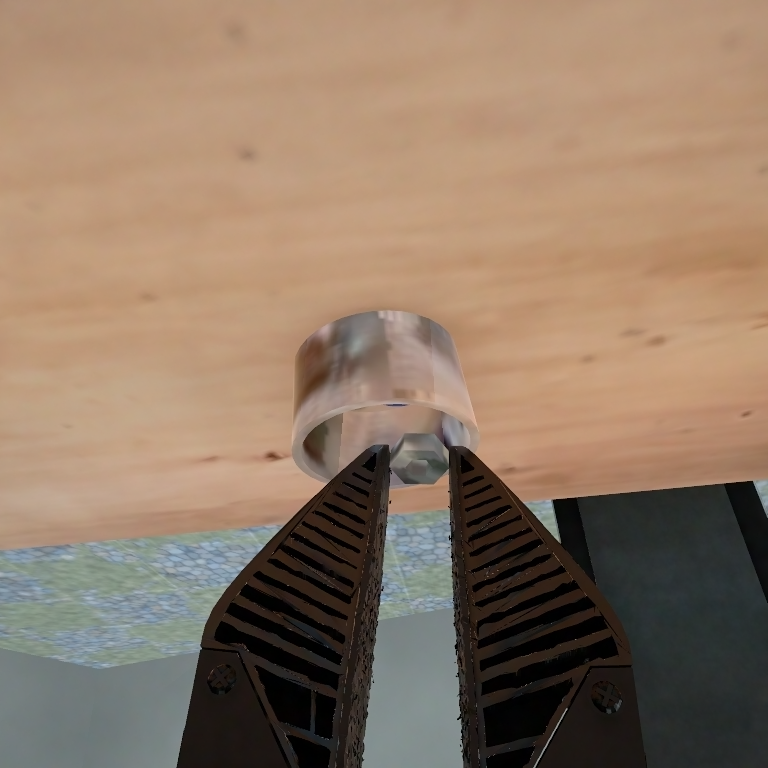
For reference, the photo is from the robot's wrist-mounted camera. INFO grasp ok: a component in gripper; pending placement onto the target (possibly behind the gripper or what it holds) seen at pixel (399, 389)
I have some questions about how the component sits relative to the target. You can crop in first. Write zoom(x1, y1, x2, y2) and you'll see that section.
zoom(340, 360, 500, 520)
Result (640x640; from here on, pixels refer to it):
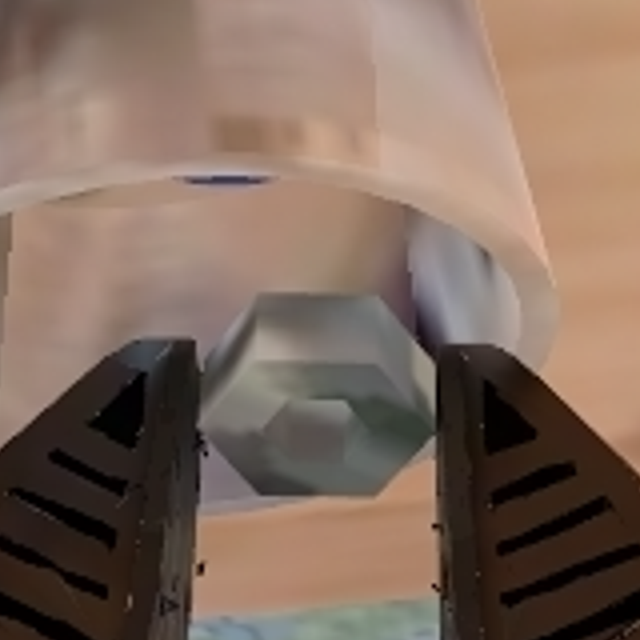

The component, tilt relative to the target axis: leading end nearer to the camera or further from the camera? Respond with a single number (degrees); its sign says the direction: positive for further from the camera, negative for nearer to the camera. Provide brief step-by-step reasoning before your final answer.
If it were straight, the component would be seen about 62° from end-on
It's seen about 48° from end-on
Its tail end leans 62 - 48 = 14° nearer to the camera, so its leading end points further from the camera
=> +14

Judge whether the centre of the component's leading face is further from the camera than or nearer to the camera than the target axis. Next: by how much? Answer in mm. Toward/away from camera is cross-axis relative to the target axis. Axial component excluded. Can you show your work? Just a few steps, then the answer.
Leading end at [318, 363], target at [239, 116]
Gap along the axis ≈ 17.2 mm
Pushed straight on, it lands at [295, 108]
Its miss has a component of 3.6 px nearer to the camera
Scale that way ≈ 9.22 px/mm
Offset = 3.6 / 9.22 = 0.4 mm
=> 0.4 mm nearer

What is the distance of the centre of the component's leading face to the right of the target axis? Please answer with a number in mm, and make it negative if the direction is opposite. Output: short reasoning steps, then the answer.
Leading end at [318, 363], target at [239, 116]
Gap along the axis ≈ 17.2 mm
Pushed straight on, it lands at [295, 108]
Its miss has a component of 56.4 px to the right
Scale that way ≈ 16.74 px/mm
Offset = 56.4 / 16.74 = 3.4 mm
=> +3.4

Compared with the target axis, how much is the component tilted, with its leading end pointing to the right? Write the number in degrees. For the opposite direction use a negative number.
+5

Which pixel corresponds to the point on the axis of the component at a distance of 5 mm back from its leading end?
[316, 431]

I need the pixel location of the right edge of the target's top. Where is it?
[373, 105]

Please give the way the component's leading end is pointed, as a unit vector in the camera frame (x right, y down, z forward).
[0.07, -0.67, 0.74]

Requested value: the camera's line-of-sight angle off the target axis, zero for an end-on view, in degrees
57

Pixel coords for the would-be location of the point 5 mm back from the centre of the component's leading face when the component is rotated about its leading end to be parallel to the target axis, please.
[325, 443]

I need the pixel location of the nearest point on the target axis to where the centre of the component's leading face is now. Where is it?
[258, 371]
